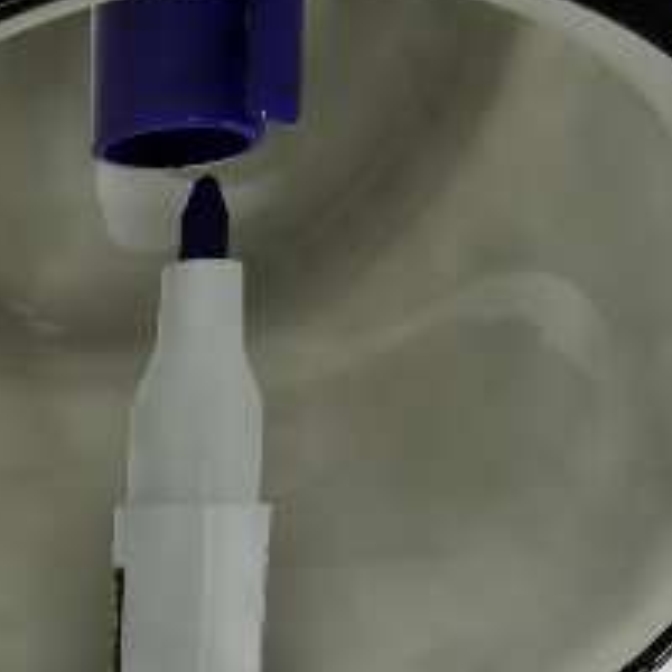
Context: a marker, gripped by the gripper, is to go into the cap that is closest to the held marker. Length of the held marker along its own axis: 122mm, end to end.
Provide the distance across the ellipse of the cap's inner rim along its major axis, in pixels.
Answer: 148
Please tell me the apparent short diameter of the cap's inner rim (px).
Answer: 39
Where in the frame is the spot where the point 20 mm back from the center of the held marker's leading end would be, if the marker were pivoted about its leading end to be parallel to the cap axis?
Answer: (199, 410)
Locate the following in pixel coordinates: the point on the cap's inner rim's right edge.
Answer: (251, 142)
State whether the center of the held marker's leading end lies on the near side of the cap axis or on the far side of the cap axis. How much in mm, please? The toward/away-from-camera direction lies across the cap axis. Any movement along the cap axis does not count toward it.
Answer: 0.2 mm to the near side
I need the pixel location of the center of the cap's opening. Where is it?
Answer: (176, 148)
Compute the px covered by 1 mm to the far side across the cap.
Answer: 2.9
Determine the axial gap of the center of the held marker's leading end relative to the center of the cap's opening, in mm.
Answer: 2.4
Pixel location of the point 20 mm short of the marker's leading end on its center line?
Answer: (196, 411)
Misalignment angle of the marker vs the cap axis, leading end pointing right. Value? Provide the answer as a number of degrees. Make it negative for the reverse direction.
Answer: 1
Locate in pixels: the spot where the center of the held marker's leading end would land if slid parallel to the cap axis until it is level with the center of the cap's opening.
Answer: (207, 145)
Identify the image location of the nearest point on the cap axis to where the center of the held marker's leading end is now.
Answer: (176, 177)
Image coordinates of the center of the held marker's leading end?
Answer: (206, 174)
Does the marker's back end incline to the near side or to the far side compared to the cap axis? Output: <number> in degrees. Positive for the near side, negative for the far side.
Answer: -1
